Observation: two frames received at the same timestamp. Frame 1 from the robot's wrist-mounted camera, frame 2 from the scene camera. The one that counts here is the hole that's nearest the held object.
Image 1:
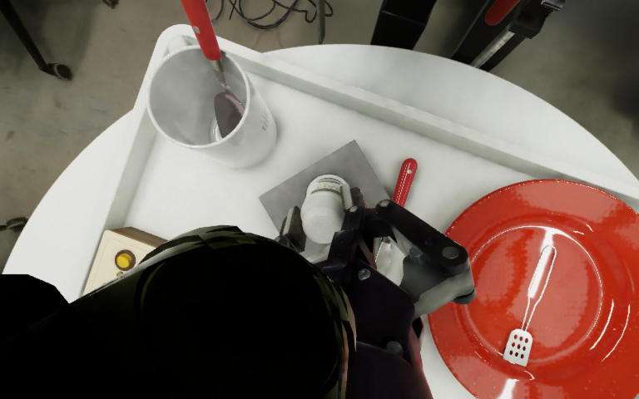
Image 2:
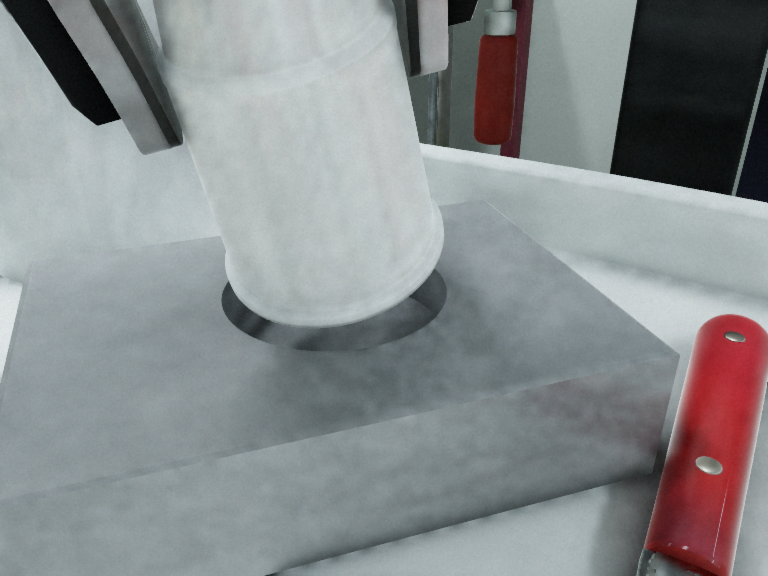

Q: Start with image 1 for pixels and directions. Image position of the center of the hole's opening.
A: (328, 196)

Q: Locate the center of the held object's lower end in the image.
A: (328, 196)

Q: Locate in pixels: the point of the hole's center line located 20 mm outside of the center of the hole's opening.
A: (328, 195)

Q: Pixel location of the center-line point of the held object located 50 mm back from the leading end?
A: (324, 216)

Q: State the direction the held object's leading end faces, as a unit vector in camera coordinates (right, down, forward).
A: [0.11, -0.33, 0.94]

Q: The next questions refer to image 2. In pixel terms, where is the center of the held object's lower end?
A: (335, 245)

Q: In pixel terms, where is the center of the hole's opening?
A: (335, 288)

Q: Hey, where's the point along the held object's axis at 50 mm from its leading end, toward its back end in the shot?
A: (270, 15)

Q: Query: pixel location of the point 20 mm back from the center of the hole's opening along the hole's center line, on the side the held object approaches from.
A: (331, 202)

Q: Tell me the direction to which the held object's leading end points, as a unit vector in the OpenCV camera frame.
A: [0.15, 0.68, 0.72]

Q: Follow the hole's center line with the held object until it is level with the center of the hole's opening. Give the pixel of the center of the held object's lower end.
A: (337, 290)

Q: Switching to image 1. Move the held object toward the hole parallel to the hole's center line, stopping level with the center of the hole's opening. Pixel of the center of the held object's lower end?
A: (328, 196)

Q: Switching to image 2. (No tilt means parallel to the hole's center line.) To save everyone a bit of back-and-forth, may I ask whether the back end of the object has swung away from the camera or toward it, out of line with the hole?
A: Toward

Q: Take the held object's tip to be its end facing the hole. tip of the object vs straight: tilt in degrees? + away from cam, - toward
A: +17°

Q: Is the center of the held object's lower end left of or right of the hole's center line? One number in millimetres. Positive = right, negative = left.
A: 0

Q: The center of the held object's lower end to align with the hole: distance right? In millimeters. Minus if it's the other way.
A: 0

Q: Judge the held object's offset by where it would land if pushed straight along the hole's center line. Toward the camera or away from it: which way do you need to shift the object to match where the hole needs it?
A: Away

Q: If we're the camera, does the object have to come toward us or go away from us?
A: away from us

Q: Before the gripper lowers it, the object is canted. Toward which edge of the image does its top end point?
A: Left
